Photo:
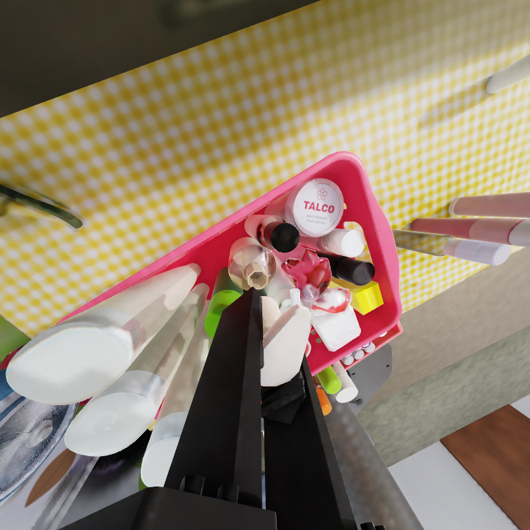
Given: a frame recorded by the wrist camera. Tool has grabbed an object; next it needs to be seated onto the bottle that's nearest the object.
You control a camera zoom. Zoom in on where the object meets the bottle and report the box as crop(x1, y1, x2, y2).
crop(180, 240, 360, 420)
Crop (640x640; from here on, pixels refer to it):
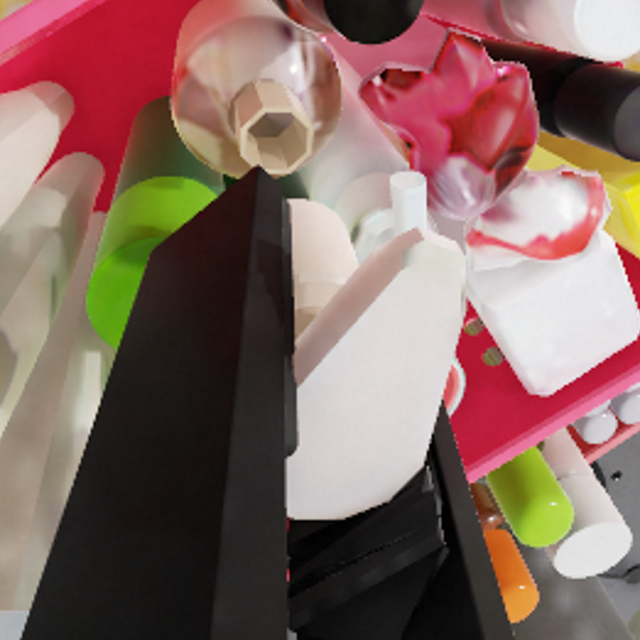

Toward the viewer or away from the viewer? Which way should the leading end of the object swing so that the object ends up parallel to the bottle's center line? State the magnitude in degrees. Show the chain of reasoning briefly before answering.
Leading end at (292, 247)
30 mm back along its center line: (312, 365)
If it were straight, that would be at (323, 353)
The difference has a component of 7.9 px away from the viewer
At about 4.86 px/mm, that's 7.9 / 4.86 = 1.6 mm
Its back end leans asin(1.6 / 30) = 3° that way, so its leading end points toward the viewer
Answer: away, 3°

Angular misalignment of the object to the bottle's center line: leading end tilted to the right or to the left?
right

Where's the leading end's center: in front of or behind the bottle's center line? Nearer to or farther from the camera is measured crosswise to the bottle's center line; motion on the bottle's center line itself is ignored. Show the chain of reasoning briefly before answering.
Leading end at (292, 247), bottle at (277, 140)
Gap along the axis ≈ 33.1 mm
Pushed straight on, it lands at (271, 175)
Its miss has a component of 31.8 px away from the viewer
Scale that way ≈ 3.47 px/mm
Offset = 31.8 / 3.47 = 9.2 mm
Answer: behind

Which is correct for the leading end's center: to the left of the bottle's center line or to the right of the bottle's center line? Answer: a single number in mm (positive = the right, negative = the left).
-4.2

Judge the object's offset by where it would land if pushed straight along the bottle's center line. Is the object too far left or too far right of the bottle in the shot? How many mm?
Left, 4.2 mm
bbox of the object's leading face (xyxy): [235, 199, 348, 291]
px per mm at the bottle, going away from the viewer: 3.5
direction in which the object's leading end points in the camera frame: [-0.12, -0.38, 0.92]
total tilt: 5°
